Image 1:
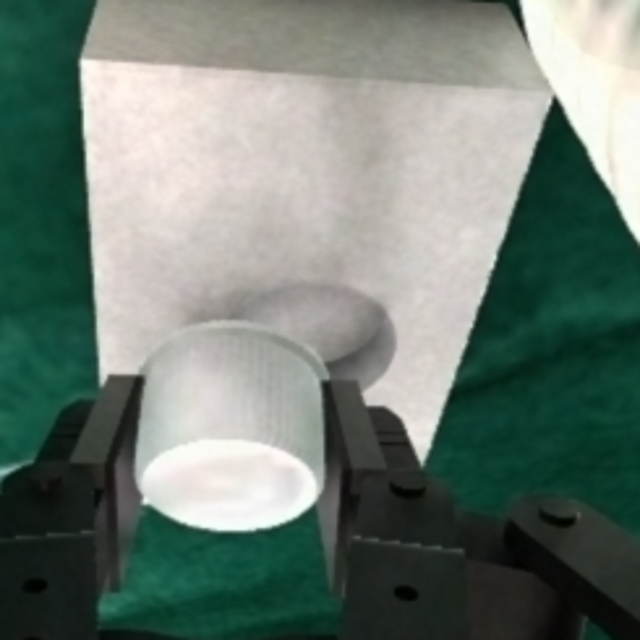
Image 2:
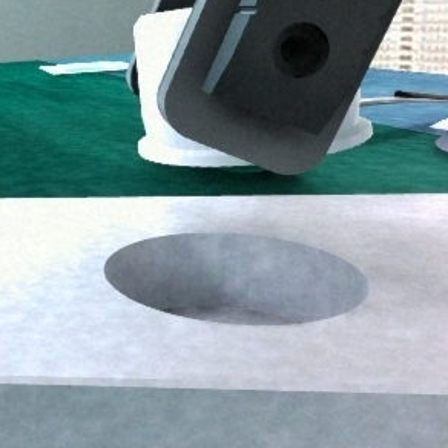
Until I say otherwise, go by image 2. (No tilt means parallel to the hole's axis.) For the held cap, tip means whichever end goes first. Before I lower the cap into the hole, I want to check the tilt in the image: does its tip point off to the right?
Yes
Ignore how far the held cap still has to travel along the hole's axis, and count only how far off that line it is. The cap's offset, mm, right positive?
2.5 mm
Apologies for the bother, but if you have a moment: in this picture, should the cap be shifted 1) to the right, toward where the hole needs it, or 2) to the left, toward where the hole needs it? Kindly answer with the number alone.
2
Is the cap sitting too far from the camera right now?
Yes
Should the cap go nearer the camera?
Yes
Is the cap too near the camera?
No
